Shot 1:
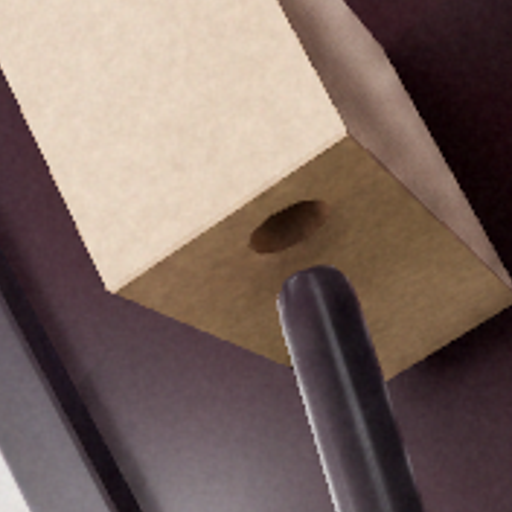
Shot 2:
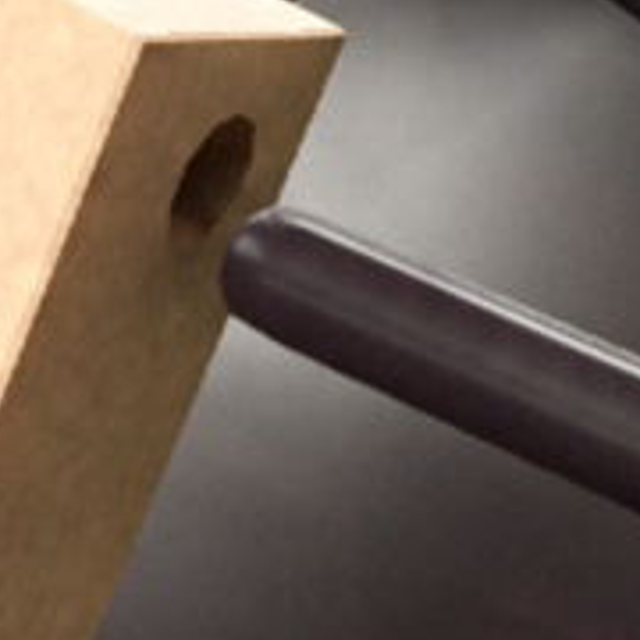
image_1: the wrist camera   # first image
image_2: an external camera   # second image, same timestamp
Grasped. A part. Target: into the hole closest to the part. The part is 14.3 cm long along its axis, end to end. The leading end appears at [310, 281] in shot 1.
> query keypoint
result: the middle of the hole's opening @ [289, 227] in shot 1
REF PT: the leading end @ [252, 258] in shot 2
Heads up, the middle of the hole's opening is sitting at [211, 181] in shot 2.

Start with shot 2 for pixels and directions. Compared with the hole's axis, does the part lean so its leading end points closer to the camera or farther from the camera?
Farther

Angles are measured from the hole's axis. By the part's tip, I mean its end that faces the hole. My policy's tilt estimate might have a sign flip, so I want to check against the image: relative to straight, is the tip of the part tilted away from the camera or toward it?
The tip is tilted away from the camera.

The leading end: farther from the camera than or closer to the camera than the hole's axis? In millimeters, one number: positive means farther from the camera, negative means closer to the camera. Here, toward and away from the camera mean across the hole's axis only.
-1

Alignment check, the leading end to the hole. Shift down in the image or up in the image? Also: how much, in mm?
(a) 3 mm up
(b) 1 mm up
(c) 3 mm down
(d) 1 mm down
a

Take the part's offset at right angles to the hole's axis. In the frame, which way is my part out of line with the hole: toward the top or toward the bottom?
bottom
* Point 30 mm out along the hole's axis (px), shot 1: [413, 465]
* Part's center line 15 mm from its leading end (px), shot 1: [348, 403]
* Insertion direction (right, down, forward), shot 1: [-0.44, -0.87, 0.22]
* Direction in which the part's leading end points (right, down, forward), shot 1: [-0.28, -0.92, 0.27]
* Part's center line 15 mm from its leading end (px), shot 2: [436, 343]
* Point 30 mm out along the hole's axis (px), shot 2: [600, 388]
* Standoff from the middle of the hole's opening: 5 mm
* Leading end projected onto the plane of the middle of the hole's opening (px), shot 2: [185, 223]
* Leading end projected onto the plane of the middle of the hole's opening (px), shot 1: [290, 241]
